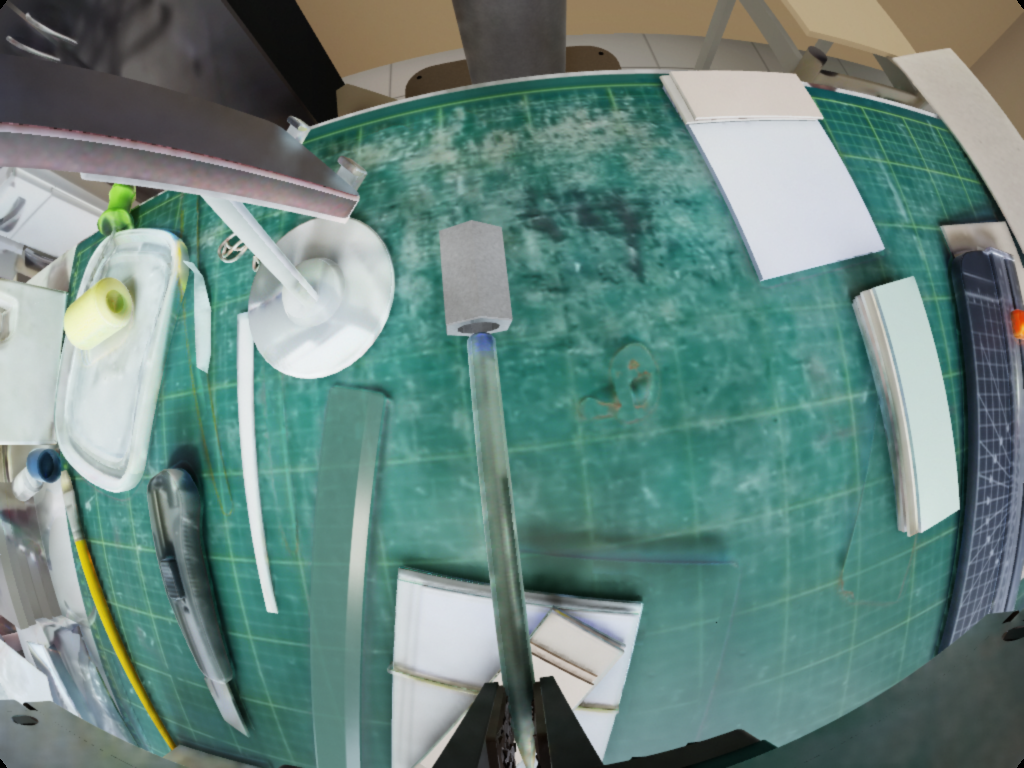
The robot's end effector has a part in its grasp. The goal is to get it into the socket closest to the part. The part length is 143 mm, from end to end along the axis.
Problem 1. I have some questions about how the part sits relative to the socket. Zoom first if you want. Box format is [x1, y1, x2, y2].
[370, 280, 540, 450]
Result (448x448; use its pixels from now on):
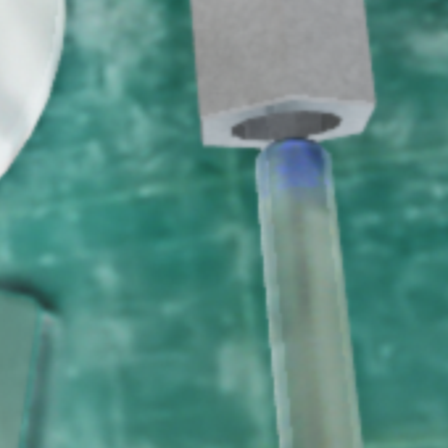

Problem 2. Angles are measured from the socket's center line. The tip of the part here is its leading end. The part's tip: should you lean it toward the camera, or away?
toward

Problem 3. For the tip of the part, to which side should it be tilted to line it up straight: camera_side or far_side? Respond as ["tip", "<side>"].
["tip", "camera_side"]

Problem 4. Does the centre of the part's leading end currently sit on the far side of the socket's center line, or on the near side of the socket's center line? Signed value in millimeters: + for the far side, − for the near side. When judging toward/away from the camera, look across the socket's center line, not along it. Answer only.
-9.9

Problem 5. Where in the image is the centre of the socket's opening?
[286, 126]

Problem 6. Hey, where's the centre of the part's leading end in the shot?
[292, 150]

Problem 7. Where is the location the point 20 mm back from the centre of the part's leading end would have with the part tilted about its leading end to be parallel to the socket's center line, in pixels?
[308, 309]

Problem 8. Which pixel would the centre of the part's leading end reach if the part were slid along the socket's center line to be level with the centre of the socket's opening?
[287, 106]

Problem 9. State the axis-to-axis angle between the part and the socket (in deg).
14
